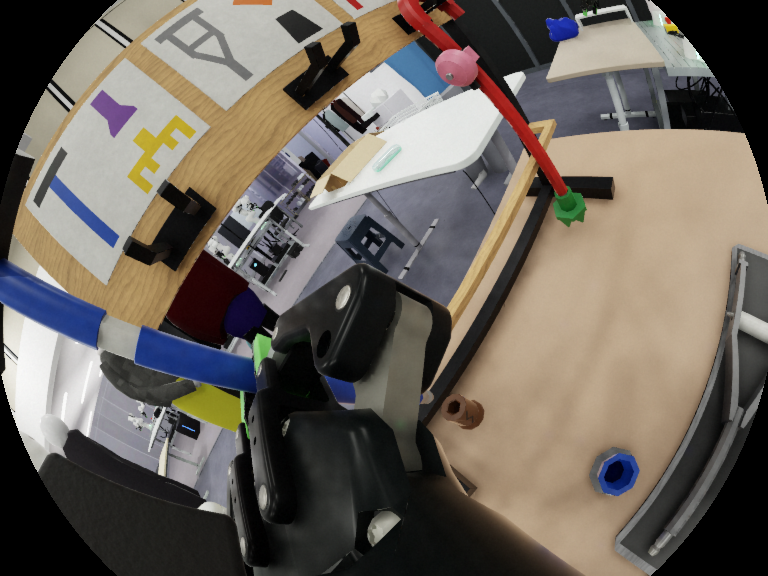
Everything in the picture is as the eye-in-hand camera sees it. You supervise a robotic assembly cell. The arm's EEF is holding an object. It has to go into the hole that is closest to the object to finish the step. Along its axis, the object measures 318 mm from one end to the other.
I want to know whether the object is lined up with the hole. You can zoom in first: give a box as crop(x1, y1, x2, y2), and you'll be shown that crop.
crop(420, 350, 520, 450)
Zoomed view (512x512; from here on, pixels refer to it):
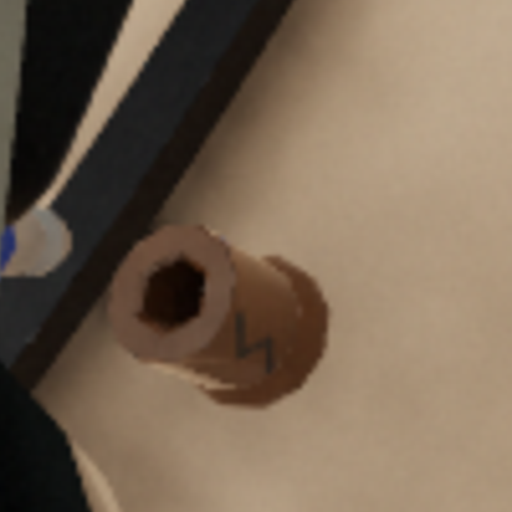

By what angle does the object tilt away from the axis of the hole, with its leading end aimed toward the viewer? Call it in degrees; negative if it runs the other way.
-8

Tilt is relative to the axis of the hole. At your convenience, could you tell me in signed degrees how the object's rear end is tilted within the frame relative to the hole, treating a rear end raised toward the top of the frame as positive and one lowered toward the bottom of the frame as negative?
-12°

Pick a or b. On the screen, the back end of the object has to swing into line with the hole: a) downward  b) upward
b

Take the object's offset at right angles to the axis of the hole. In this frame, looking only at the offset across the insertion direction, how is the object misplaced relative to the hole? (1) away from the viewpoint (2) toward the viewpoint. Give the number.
1

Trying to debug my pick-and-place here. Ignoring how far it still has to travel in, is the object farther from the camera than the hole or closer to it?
Farther
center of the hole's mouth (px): (168, 291)
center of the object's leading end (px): (51, 241)
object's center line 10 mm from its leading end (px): (20, 240)
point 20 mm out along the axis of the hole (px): (116, 267)
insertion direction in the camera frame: [0.65, 0.54, 0.53]
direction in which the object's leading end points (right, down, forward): [0.65, 0.34, 0.68]
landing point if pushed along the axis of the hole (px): (150, 287)
